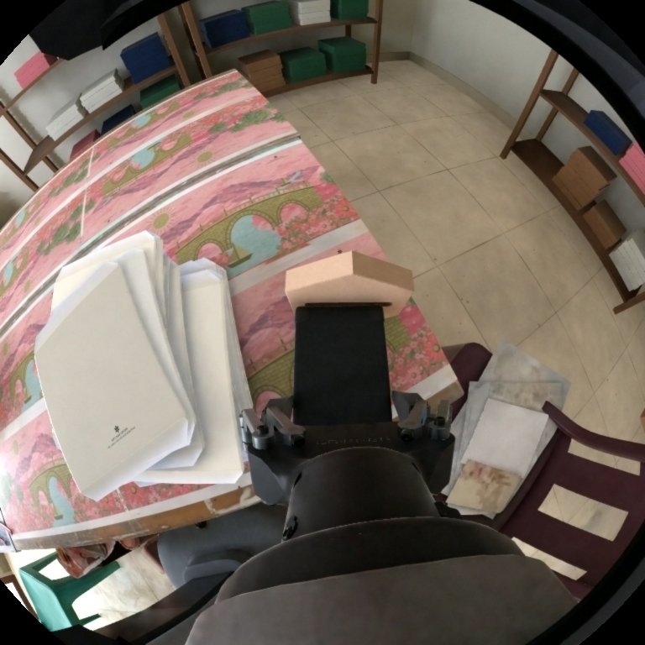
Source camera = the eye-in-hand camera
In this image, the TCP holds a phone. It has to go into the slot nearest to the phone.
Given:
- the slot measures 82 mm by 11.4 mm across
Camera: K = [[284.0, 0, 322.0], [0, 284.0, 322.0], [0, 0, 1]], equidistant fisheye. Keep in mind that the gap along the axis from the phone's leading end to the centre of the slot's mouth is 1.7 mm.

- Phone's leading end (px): (339, 306)
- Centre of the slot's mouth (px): (348, 304)
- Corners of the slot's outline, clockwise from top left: (303, 302), (393, 302), (391, 306), (305, 307)
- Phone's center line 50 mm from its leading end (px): (341, 357)
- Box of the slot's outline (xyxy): [303, 302, 393, 307]
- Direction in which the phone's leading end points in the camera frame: [-0.01, -0.89, 0.45]
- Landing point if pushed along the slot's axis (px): (339, 304)
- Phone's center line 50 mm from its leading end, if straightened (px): (339, 360)
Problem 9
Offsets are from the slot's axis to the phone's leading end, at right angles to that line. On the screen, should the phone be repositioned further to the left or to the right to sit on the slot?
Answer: It should be repositioned further to the right.
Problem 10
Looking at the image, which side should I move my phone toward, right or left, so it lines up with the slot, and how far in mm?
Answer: Right, 9.0 mm
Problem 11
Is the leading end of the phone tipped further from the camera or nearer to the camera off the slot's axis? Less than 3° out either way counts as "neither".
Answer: Further
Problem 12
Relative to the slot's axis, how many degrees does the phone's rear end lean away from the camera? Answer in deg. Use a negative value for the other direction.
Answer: -9
